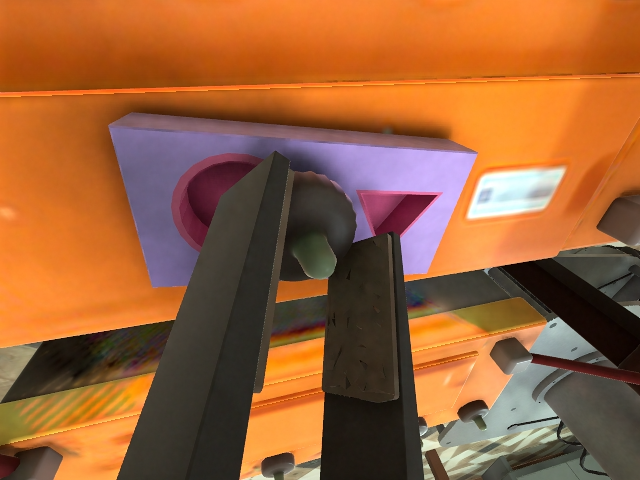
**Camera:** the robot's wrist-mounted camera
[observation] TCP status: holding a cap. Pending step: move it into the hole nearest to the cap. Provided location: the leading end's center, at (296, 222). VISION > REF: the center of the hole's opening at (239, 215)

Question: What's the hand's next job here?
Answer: Tilt the cap's rear end 8° left, pivoting on its leading end. Move the cap 18.4 mm left and 1.2 mm away from the camera. Then guide it straight in.
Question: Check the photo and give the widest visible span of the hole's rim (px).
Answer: 115 px
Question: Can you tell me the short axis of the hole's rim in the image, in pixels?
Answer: 98 px
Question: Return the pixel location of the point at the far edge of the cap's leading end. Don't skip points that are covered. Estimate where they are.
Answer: (298, 264)
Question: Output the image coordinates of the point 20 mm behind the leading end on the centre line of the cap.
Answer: (318, 260)
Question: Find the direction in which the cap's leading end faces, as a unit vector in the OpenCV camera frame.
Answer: [-0.35, -0.55, 0.76]
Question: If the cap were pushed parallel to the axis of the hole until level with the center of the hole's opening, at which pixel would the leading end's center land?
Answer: (292, 206)
